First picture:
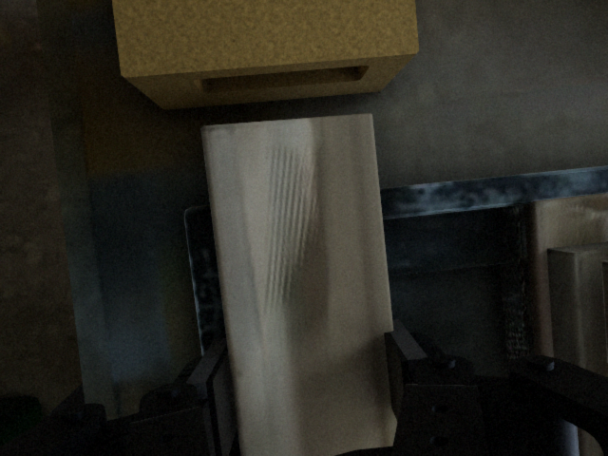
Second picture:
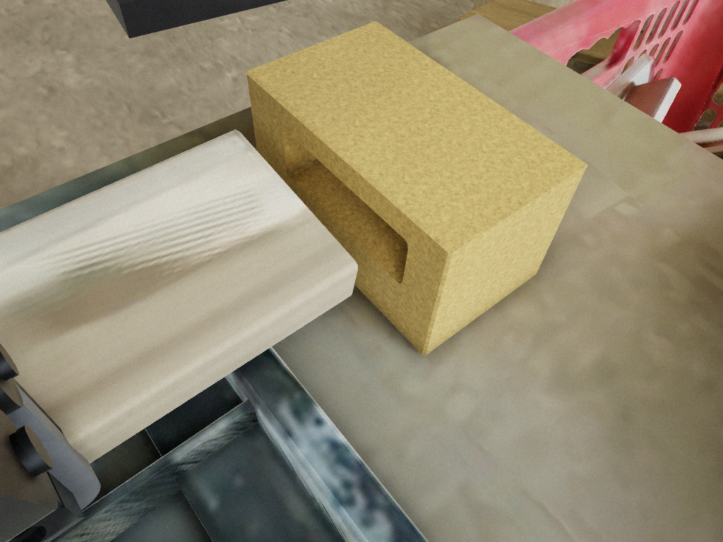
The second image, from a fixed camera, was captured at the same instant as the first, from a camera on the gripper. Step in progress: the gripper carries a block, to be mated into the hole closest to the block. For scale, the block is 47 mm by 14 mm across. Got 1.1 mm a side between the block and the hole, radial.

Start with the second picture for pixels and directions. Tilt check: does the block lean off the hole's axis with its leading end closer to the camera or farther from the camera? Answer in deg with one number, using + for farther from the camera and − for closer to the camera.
1
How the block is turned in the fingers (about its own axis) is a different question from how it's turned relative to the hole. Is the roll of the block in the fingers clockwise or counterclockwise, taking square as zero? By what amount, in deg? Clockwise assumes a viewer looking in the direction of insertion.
11° clockwise
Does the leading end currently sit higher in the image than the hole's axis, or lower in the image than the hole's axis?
Higher
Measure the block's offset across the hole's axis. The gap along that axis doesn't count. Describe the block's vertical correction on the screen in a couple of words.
Move it down
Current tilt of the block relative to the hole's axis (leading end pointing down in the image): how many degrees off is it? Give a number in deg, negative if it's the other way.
0
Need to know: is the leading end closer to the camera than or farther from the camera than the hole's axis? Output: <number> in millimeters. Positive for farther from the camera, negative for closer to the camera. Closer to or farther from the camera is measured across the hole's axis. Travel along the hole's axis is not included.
-5
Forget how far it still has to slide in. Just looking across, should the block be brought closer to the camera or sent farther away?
farther away
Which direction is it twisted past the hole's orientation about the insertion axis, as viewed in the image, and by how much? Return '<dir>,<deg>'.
clockwise,7
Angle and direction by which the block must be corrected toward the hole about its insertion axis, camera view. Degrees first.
7° counterclockwise
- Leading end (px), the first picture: (286, 123)
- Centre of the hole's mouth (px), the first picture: (282, 80)
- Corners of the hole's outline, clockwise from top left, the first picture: (192, 79), (370, 64), (360, 80), (202, 93)
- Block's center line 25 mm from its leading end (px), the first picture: (296, 212)
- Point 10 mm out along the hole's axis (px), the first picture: (285, 114)
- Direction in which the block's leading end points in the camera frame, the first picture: [-0.11, -0.99, -0.06]
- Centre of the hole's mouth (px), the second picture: (340, 204)
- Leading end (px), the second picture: (293, 210)
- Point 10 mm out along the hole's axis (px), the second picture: (307, 221)
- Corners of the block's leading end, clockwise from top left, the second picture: (236, 126), (360, 264), (352, 297), (239, 166)
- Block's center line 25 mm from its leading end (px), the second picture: (197, 261)
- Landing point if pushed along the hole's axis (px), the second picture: (339, 185)
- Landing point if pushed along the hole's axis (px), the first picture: (281, 74)
